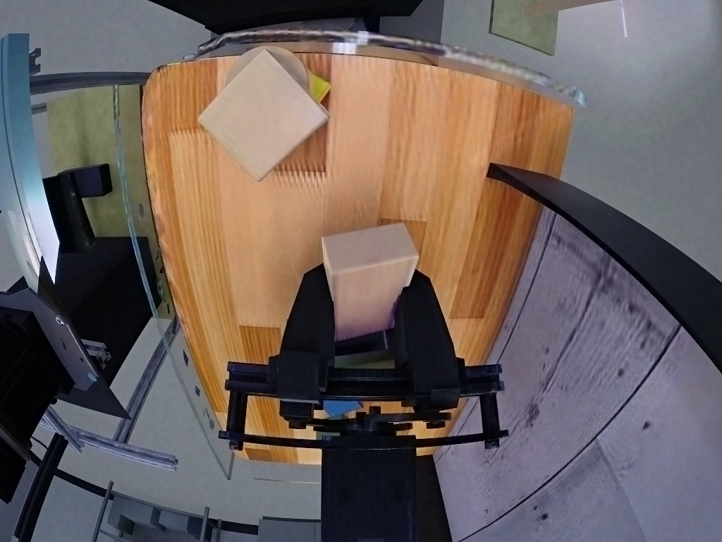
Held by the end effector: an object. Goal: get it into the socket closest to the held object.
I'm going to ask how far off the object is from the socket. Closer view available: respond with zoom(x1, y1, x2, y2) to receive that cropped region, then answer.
zoom(280, 230, 440, 390)
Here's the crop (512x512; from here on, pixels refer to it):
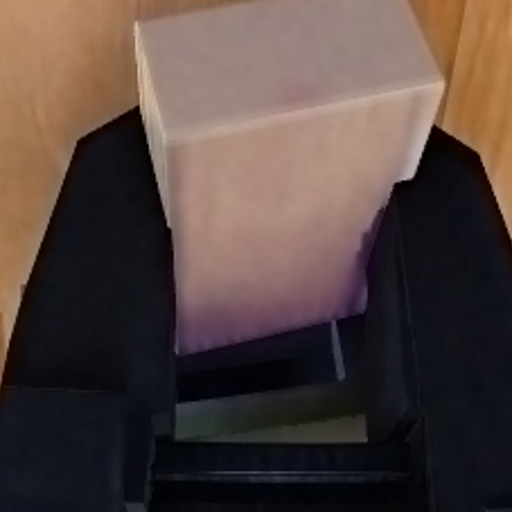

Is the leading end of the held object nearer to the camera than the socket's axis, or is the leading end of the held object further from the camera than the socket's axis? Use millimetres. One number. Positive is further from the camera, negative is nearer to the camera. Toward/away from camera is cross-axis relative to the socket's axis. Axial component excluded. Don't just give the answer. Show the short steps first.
Leading end at (258, 291), socket at (240, 342)
Gap along the axis ≈ 7.1 mm
Pushed straight in, it lands at (262, 308)
Its miss has a component of 26.9 px further from the camera
Scale that way ≈ 5.91 px/mm
Offset = 26.9 / 5.91 = 4.6 mm
=> 4.6

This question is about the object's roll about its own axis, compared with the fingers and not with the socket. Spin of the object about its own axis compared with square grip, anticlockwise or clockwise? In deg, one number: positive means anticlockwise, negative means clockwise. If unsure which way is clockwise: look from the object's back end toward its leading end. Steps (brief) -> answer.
Across its leading end, its midline runs from (165, 312) to (349, 270)
Square in the fingers, that would run from (163, 289) to (354, 292)
So it's rolled about 15° anticlockwise
=> 15

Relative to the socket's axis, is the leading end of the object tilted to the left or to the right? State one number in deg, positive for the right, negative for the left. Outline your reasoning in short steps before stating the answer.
Leading end at (258, 291)
50 mm back along its center line: (280, 105)
If it were straight, that would be at (218, 109)
The difference has a component of 61.0 px to the right
At about 9.25 px/mm, that's 61.0 / 9.25 = 6.6 mm
Its back end leans asin(6.6 / 50) = 8° that way, so its leading end points to the left
=> -8

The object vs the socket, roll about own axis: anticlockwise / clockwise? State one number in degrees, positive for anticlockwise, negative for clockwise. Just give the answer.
8

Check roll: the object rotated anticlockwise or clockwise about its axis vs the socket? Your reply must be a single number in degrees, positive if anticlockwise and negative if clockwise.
8

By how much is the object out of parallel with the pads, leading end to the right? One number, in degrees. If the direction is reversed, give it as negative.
0

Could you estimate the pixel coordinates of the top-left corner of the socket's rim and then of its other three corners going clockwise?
(139, 306), (328, 278), (345, 379), (148, 407)

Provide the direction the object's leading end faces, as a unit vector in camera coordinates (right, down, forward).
[-0.05, 0.54, 0.84]

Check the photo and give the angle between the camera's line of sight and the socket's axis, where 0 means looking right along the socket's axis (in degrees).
21 deg

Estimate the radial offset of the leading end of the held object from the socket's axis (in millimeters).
6.6 mm
